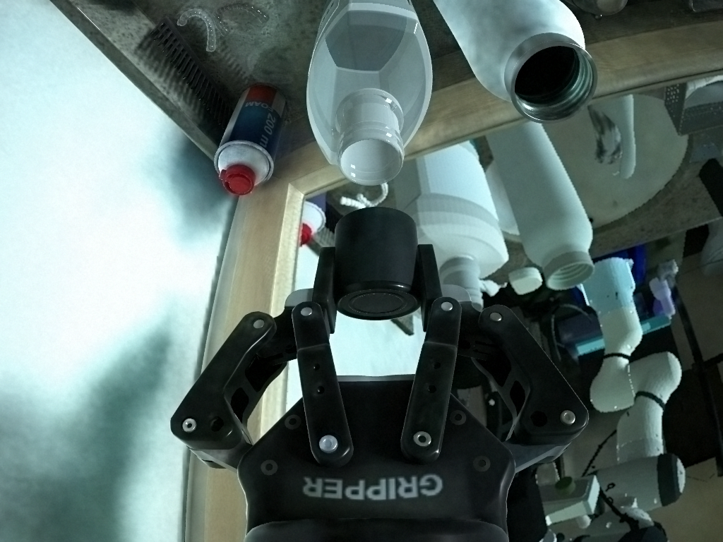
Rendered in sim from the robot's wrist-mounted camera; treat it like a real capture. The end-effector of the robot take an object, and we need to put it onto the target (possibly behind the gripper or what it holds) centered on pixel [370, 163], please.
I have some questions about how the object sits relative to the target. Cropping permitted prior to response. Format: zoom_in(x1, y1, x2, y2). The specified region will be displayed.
zoom_in(190, 50, 490, 350)
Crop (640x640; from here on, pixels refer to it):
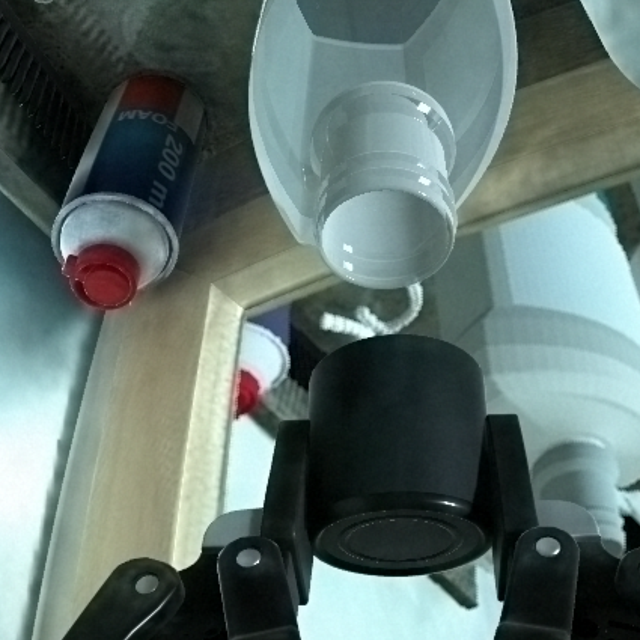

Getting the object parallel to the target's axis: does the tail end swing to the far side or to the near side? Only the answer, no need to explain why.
Near side

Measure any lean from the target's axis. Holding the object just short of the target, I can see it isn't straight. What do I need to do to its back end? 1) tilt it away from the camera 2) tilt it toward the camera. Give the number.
2

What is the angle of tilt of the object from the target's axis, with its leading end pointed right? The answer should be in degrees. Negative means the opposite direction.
+1

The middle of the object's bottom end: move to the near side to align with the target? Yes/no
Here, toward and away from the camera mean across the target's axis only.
Yes

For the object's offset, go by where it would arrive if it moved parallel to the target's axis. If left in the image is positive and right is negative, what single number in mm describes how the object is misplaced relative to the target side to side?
-1.4 mm

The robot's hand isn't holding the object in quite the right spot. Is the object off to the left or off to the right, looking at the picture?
It's off to the right.
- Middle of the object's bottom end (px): [396, 385]
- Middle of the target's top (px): [385, 241]
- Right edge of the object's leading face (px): [484, 383]
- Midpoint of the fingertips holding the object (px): [398, 445]
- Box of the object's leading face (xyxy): [309, 333, 484, 429]
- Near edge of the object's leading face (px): [394, 332]
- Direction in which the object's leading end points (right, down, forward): [0.00, -0.88, 0.47]
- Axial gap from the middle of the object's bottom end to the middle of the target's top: 32.7 mm
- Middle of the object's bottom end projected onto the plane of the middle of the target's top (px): [392, 288]
